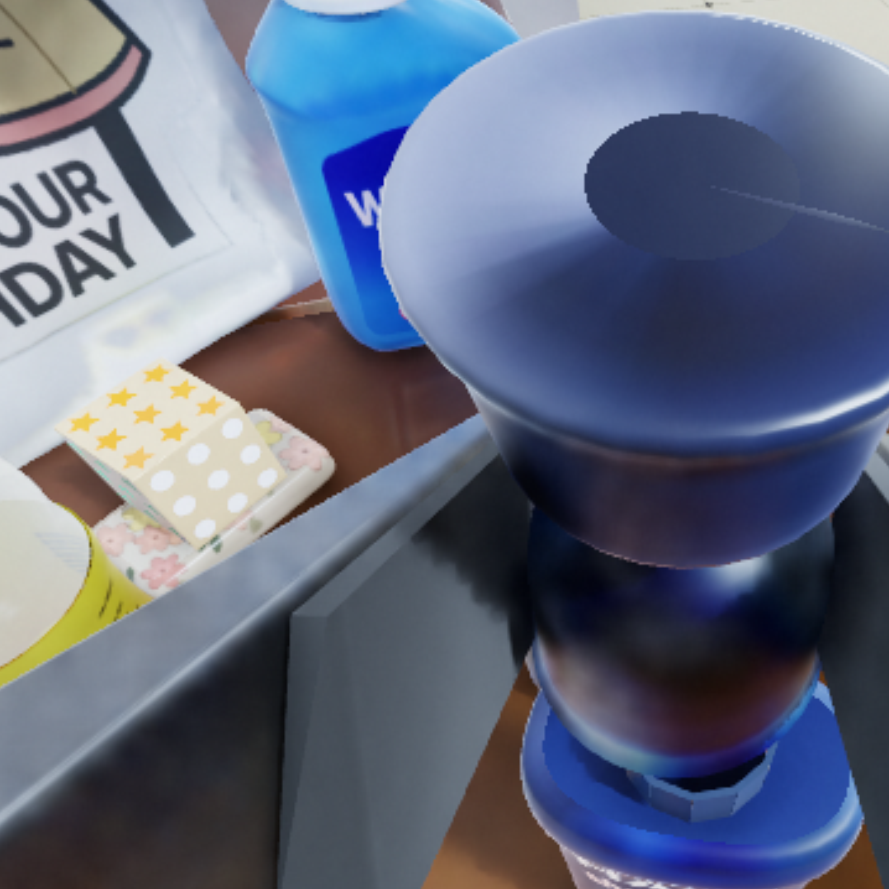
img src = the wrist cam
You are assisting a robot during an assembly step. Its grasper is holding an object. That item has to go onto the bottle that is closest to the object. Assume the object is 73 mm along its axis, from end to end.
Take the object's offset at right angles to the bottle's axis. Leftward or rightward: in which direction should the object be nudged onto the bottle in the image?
Rightward
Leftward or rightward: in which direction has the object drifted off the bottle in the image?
Leftward
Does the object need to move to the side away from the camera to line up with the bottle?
Yes
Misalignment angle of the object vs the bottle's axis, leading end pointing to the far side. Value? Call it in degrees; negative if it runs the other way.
7
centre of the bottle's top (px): (701,716)
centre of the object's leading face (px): (679,626)
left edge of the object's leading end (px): (533,612)
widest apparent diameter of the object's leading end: 294 px
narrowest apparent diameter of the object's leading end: 277 px
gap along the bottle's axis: 45 mm
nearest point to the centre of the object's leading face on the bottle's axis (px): (715,605)
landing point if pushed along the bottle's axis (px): (674,733)
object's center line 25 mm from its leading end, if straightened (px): (684,526)
